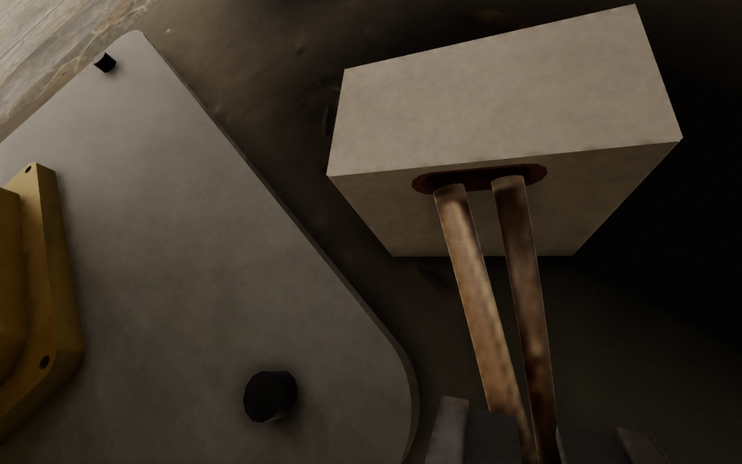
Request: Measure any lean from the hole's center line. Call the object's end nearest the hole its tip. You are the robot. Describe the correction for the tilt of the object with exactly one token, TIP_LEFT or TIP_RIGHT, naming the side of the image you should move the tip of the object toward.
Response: TIP_RIGHT
